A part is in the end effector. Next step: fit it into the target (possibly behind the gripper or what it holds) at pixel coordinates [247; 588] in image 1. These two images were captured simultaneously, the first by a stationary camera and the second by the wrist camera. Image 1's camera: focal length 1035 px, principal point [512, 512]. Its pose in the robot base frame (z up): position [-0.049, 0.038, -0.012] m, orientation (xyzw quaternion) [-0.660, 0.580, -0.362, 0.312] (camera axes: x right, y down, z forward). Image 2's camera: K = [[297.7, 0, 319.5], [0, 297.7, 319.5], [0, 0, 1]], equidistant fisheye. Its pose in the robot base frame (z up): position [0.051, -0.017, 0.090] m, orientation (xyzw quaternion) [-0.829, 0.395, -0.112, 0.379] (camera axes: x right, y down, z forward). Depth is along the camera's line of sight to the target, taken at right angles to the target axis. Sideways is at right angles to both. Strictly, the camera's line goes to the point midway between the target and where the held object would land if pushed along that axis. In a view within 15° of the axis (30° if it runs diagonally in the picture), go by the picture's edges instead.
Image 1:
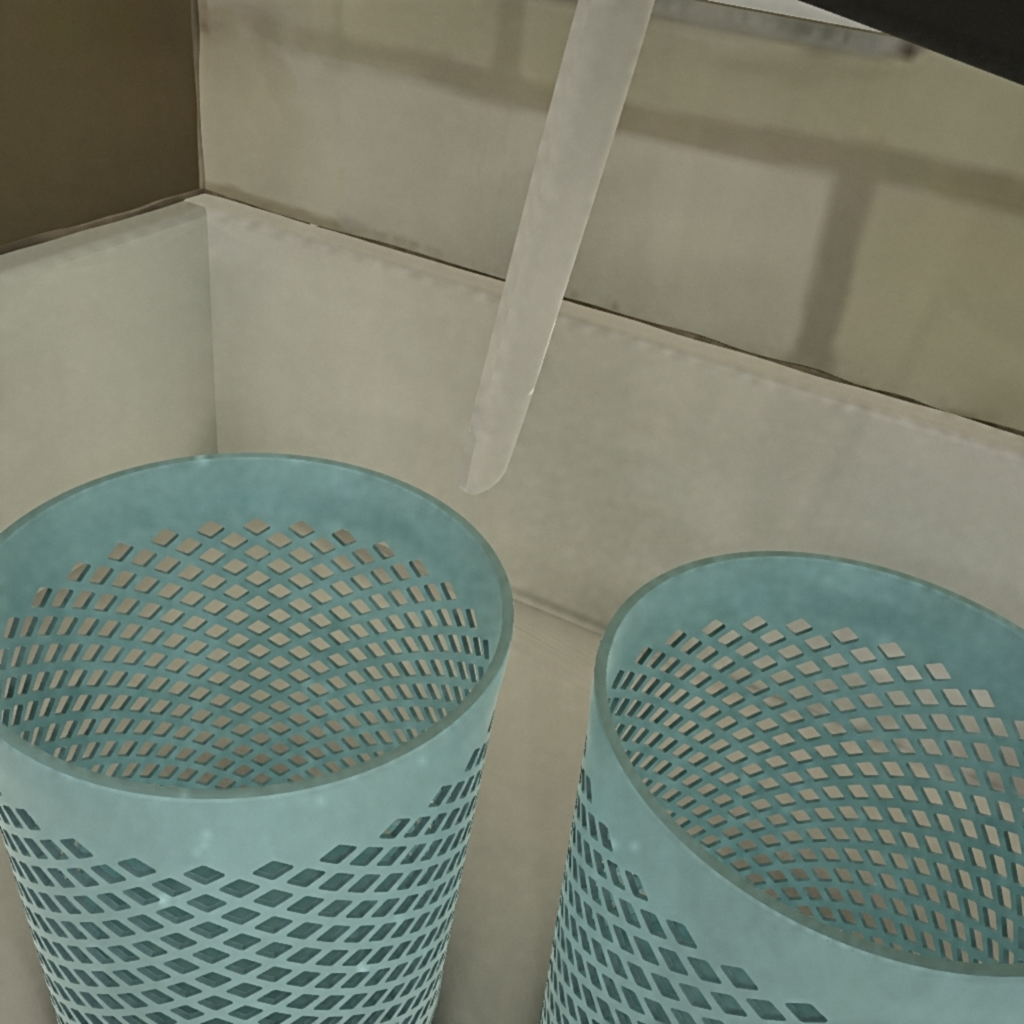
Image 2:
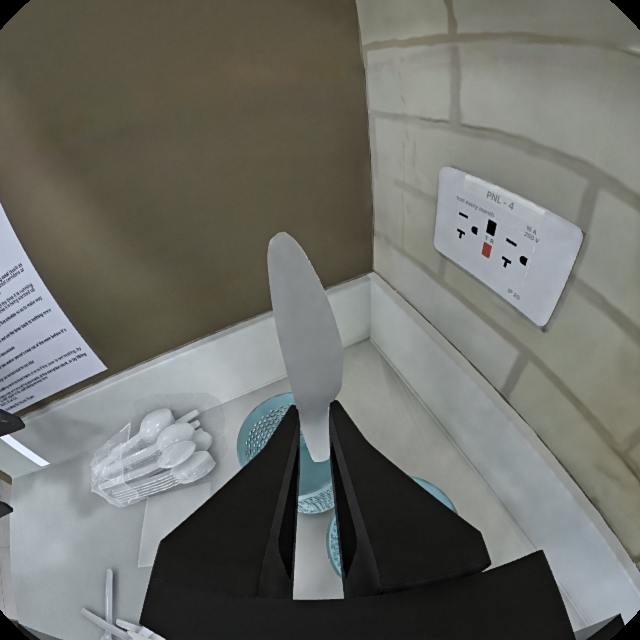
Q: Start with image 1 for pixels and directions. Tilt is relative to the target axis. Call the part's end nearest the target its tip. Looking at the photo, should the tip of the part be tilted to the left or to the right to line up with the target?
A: To the right.
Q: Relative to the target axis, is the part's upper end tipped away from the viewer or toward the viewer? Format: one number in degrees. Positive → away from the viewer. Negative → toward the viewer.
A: -3
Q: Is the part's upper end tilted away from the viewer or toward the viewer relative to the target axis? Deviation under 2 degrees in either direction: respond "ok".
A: toward
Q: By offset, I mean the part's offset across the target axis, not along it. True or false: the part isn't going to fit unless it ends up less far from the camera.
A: False
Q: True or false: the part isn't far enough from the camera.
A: True
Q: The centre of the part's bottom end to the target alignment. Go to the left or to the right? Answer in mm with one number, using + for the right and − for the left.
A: -36.1
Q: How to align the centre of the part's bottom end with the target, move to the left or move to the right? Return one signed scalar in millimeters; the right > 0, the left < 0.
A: -36.1
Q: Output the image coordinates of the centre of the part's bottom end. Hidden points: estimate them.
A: [478, 488]
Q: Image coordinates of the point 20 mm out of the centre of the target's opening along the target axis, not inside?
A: [244, 489]
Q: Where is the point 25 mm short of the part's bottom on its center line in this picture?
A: [520, 345]
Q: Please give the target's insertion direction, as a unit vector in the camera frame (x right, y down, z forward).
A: [-0.12, 0.83, 0.54]
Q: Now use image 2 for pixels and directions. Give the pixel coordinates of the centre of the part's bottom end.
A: [321, 460]
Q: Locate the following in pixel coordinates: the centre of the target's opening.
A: [292, 440]
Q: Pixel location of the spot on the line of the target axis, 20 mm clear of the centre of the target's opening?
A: [286, 429]
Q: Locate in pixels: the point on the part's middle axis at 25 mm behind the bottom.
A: [320, 450]
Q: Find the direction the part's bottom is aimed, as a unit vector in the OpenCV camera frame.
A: [0.03, 0.63, 0.77]
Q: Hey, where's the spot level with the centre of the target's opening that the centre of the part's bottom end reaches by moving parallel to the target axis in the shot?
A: [325, 472]
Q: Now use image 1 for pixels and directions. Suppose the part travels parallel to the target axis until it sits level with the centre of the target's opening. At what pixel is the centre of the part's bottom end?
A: [462, 628]
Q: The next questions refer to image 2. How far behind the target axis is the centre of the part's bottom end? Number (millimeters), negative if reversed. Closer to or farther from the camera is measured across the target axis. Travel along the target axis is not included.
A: -35.0
